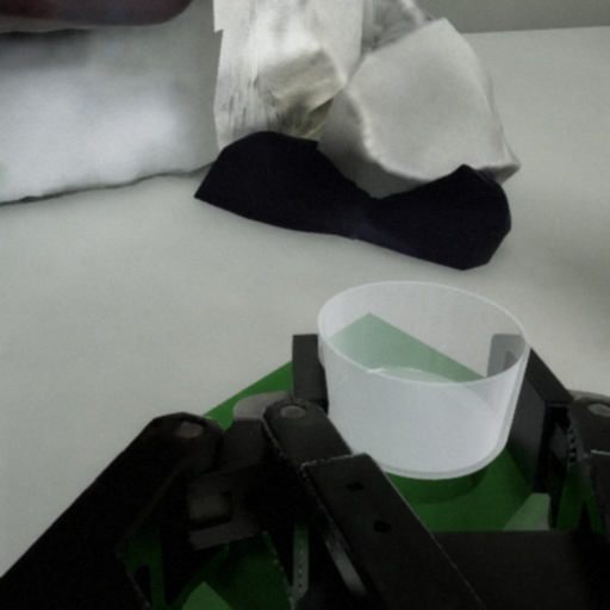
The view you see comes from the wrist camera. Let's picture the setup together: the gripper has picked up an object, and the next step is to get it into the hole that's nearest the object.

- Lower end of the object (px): (410, 421)
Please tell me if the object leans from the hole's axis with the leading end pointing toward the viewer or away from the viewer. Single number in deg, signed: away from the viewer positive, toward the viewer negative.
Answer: -4
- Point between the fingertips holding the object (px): (401, 367)
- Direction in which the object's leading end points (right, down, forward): [-0.01, 0.87, 0.49]
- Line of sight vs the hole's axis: 47°
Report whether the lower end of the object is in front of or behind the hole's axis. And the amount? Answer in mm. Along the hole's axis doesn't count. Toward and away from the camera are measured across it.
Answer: 7 mm in front
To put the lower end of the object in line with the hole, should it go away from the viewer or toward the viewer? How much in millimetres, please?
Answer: 7 mm away
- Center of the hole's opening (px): (398, 431)
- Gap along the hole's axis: 11 mm
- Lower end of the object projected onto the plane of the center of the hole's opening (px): (403, 452)
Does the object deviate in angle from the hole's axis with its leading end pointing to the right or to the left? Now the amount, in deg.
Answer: 6° right
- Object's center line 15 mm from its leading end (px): (416, 369)
